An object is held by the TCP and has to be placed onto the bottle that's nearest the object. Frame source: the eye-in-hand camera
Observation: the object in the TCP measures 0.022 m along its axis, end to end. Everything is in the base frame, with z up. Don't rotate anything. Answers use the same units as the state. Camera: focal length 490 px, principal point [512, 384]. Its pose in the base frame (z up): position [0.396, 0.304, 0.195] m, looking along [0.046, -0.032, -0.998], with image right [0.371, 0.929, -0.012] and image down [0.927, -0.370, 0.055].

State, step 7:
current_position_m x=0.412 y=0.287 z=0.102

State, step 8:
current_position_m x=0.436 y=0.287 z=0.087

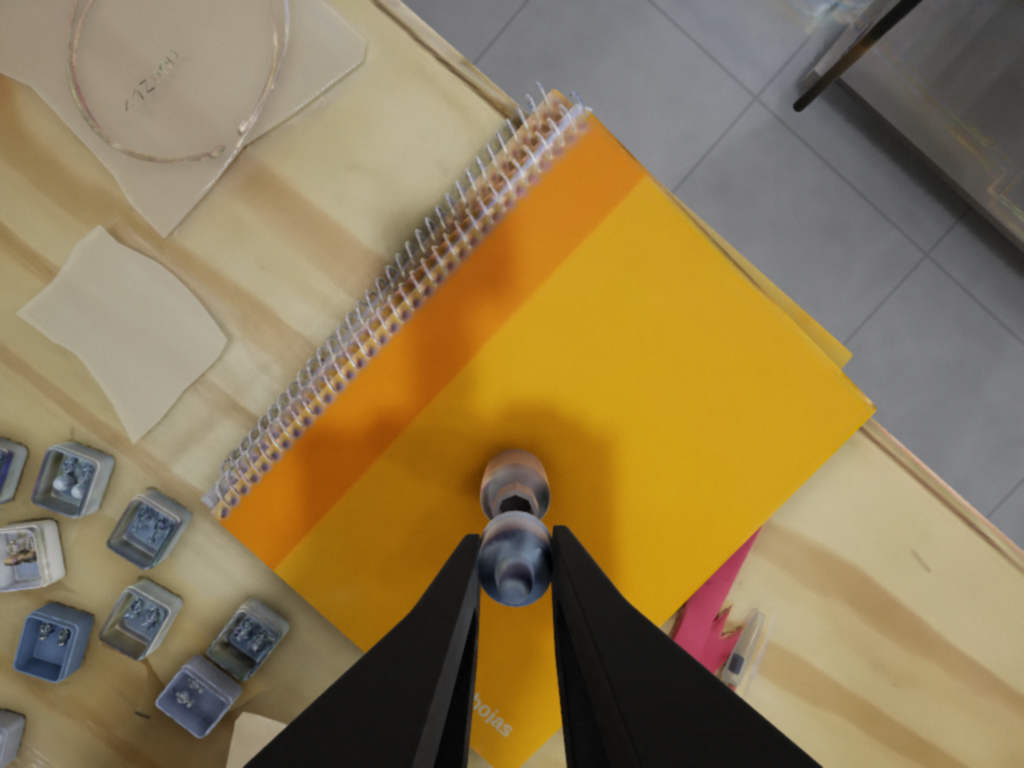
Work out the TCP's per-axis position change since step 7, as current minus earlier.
x=0.024 y=0.000 z=-0.015
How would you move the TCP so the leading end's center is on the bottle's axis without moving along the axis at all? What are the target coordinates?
x=0.435 y=0.287 z=0.087
